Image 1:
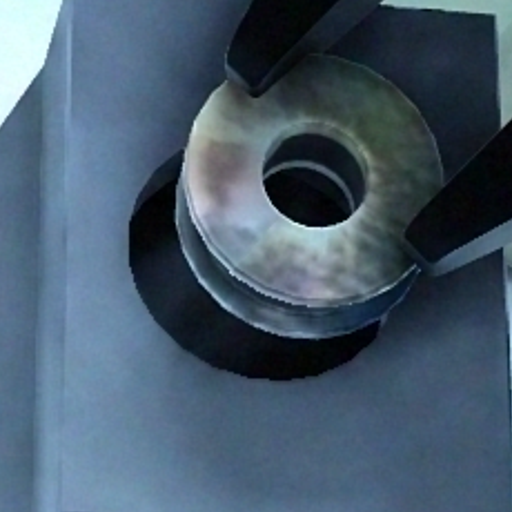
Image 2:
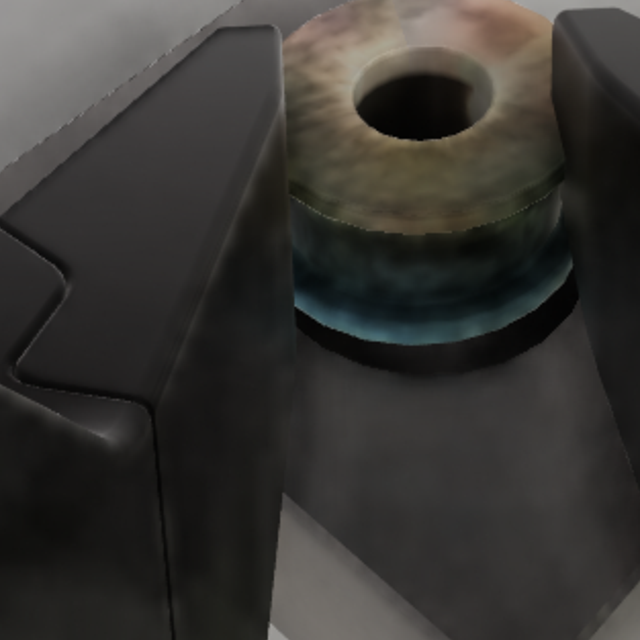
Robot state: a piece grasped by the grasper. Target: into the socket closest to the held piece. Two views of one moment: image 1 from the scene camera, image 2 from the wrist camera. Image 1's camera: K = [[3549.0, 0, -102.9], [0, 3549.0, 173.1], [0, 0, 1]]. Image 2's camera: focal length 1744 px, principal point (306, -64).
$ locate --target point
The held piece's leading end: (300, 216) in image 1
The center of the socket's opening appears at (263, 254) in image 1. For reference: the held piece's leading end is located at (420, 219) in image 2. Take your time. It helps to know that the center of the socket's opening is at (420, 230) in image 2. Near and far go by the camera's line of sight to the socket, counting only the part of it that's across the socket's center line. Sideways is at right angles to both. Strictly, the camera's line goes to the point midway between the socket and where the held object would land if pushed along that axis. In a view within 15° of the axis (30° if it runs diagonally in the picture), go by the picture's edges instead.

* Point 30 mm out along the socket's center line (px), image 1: (334, 97)
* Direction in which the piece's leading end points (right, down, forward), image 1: [-0.09, 0.31, 0.95]
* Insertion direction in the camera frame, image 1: [-0.10, 0.44, 0.89]
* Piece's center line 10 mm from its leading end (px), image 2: (412, 111)
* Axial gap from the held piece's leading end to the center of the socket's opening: 4.8 mm
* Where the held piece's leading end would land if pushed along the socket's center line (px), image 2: (415, 262)
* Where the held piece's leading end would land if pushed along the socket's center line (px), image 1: (289, 240)

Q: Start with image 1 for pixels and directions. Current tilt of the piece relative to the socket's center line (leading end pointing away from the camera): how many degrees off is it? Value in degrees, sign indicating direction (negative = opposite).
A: 8

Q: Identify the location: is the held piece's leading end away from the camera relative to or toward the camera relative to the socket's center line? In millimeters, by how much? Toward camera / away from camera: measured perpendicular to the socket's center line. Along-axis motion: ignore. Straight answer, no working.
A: Away, 2.4 mm

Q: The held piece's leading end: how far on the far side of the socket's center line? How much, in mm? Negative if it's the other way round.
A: 2.4
